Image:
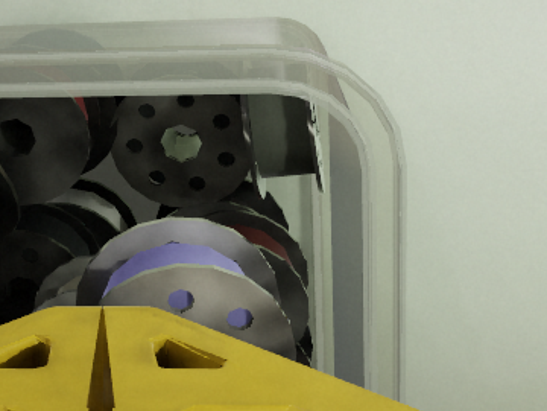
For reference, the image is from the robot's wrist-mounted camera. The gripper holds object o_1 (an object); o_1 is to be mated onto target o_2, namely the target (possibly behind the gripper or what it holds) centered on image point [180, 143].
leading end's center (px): [177, 306]
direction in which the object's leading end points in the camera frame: [-0.01, -0.35, 0.94]
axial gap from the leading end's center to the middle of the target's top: 44 mm
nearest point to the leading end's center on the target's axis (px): [139, 329]
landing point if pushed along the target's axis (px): [208, 123]

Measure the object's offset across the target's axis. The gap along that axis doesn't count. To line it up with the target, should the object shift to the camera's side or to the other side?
the other side

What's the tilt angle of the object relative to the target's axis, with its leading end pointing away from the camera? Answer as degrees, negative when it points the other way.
+2

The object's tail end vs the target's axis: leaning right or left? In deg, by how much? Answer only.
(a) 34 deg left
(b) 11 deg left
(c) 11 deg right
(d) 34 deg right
c

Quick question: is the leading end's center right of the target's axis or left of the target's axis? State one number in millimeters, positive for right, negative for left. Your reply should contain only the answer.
+3
